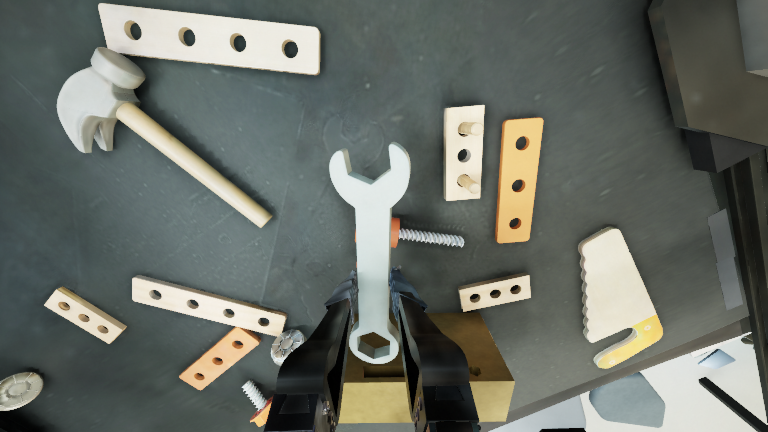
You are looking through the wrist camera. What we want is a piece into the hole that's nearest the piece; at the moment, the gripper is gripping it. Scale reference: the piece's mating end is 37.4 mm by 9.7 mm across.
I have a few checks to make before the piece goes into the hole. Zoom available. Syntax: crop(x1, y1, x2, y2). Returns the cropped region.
crop(230, 190, 460, 420)
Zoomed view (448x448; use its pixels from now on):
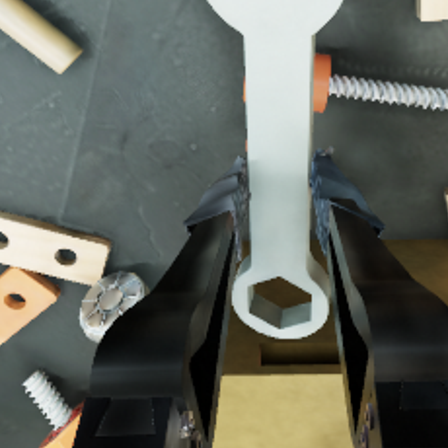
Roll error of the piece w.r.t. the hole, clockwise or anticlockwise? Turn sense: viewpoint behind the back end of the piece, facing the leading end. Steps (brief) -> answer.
Across its leading end, its midline runs from [263, 325] to [300, 329]
Matched to the hole, that would run from [263, 327] to [300, 327]
So it's rolled about 9° clockwise
So: clockwise
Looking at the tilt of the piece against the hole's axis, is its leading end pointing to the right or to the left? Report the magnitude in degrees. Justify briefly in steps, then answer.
Leading end at [281, 327]
50 mm back along its center line: [280, 229]
If it were straight, that would be at [279, 224]
The difference has a component of 0.8 px to the right
At about 2.76 px/mm, that's 0.8 / 2.76 = 0.3 mm
Its back end leans asin(0.3 / 50) = 0° that way
So: 0°
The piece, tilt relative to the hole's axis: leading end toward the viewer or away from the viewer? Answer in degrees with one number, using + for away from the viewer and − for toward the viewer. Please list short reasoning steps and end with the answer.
Leading end at [281, 327]
50 mm back along its center line: [280, 229]
If it were straight, that would be at [279, 224]
The difference has a component of 5.0 px toward the viewer
At about 1.85 px/mm, that's 5.0 / 1.85 = 2.7 mm
Its back end leans asin(2.7 / 50) = 3° that way, so its leading end points away from the viewer
So: 3
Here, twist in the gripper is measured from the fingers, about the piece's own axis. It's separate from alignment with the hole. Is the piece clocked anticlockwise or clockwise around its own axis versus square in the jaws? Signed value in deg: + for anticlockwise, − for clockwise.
-9
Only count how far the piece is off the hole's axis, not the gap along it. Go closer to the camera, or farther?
Farther.
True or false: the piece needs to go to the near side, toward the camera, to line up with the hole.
False
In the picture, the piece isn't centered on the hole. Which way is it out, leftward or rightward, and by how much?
Leftward, 9.0 mm
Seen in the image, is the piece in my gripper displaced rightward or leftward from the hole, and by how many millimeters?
Leftward, 9.0 mm
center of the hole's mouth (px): [303, 353]
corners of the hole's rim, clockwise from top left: [259, 343], [347, 342], [350, 364], [258, 365]
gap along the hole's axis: 20.7 mm
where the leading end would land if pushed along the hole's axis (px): [282, 365]
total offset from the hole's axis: 10.4 mm
